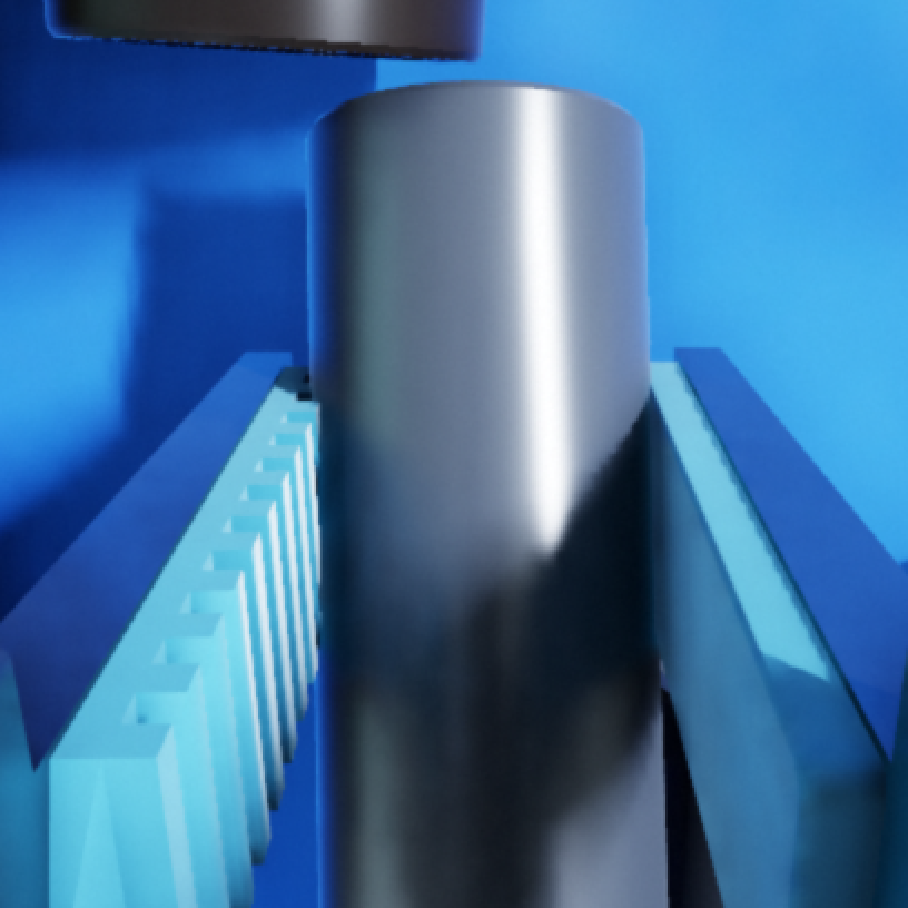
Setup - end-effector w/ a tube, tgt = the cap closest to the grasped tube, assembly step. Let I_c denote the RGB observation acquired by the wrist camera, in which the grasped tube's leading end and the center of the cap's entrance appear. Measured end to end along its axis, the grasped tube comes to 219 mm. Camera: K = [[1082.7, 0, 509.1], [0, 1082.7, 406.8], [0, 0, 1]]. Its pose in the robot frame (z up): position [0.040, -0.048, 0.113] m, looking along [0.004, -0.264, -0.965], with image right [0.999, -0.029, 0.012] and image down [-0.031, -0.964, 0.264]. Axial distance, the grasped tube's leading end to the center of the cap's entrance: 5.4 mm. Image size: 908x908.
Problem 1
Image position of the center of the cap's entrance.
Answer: [273, 46]
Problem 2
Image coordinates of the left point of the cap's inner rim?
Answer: [81, 34]
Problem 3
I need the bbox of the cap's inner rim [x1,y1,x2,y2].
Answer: [75, 31, 453, 59]
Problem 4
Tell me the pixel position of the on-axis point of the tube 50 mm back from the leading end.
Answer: [491, 814]
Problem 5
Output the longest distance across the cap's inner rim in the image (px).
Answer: 378 px
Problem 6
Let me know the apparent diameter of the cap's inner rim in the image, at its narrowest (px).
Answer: 13 px
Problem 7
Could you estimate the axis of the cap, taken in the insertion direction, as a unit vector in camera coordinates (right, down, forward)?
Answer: [0.06, -0.96, -0.27]
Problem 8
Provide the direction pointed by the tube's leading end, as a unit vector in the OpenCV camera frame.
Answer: [-0.03, -1.00, 0.05]
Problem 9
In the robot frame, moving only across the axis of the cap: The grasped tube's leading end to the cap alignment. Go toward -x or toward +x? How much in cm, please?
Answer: -x, 1.42 cm
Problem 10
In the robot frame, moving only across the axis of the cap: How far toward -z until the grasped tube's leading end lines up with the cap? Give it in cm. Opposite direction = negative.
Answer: -0.39
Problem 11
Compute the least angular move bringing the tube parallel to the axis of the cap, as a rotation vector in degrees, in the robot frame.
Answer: [19, -2, -4]
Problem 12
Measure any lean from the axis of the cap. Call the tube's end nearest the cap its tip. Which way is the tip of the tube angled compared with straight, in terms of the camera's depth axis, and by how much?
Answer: Away from the camera, 19.2°
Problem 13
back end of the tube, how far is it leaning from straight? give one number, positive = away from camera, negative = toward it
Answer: -19.2°
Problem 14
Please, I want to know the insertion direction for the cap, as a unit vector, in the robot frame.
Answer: [0.09, 1.00, 0.01]
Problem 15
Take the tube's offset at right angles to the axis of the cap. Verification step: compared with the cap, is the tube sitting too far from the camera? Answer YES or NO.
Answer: YES
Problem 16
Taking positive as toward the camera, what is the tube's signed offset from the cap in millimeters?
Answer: -2.4 mm
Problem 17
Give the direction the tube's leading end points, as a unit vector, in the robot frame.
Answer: [0.01, 0.95, -0.31]
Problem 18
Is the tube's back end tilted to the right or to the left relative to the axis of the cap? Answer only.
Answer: Right
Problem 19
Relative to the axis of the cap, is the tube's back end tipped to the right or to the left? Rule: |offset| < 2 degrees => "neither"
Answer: Right
